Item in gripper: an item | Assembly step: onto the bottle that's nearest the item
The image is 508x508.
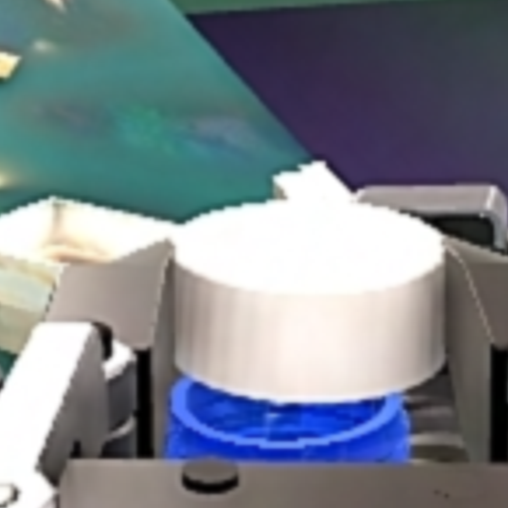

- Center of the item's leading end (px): (307, 348)
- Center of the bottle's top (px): (285, 395)
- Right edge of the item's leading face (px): (447, 349)
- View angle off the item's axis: 69°
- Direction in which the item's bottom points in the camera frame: [0.00, 0.99, 0.15]
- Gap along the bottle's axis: 0.004 m
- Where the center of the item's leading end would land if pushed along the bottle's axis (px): (308, 374)
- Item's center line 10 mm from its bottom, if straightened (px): (306, 276)

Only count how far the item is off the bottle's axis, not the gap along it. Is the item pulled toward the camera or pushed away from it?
pushed

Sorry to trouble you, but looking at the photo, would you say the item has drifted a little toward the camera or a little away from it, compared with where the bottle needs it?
away

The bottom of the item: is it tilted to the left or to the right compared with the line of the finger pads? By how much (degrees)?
0°

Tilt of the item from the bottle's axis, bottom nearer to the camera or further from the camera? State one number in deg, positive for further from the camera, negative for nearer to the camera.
-1

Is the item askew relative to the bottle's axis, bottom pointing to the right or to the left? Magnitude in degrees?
1° left

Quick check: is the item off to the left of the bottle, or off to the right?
It's off to the right.
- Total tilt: 2°
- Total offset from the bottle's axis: 0.007 m
